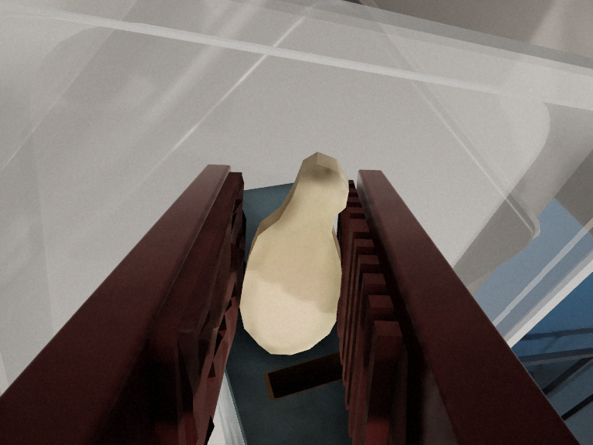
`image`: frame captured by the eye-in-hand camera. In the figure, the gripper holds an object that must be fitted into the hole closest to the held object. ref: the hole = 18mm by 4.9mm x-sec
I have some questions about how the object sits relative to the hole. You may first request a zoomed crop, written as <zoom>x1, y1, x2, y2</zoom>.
<zoom>80, 115, 410, 445</zoom>
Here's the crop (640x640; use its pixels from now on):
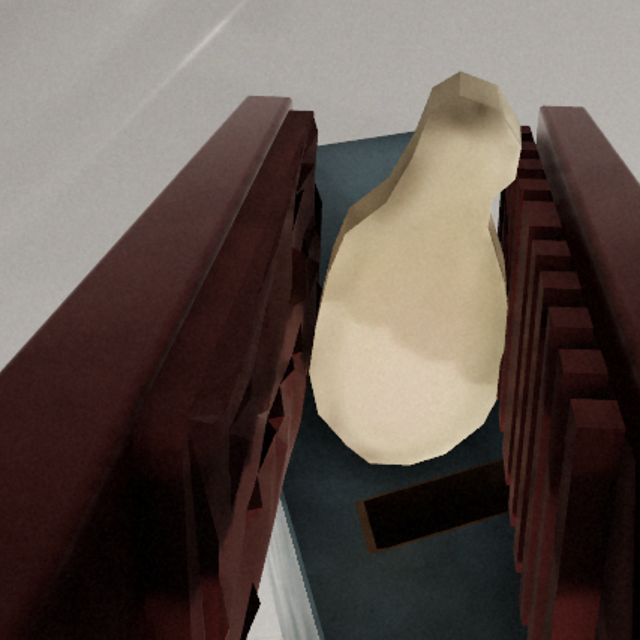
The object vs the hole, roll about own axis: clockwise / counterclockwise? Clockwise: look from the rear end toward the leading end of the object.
Clockwise
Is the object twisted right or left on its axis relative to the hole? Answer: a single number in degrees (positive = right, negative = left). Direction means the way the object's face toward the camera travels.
-18
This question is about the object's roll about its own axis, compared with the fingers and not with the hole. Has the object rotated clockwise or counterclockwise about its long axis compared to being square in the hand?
Counterclockwise
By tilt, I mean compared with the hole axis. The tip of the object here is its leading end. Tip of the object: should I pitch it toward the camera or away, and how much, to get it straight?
Away, 13°
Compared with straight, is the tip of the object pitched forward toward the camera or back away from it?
The tip is pitched forward toward the camera.
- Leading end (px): [395, 453]
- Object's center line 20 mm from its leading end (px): [432, 265]
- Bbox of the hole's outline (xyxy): [360, 449, 561, 551]
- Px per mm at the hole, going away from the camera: 10.0
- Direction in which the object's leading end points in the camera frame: [-0.15, 0.84, 0.52]
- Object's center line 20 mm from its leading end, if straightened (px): [422, 306]
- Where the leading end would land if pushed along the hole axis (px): [388, 488]
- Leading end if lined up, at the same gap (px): [473, 462]
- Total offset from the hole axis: 7 mm
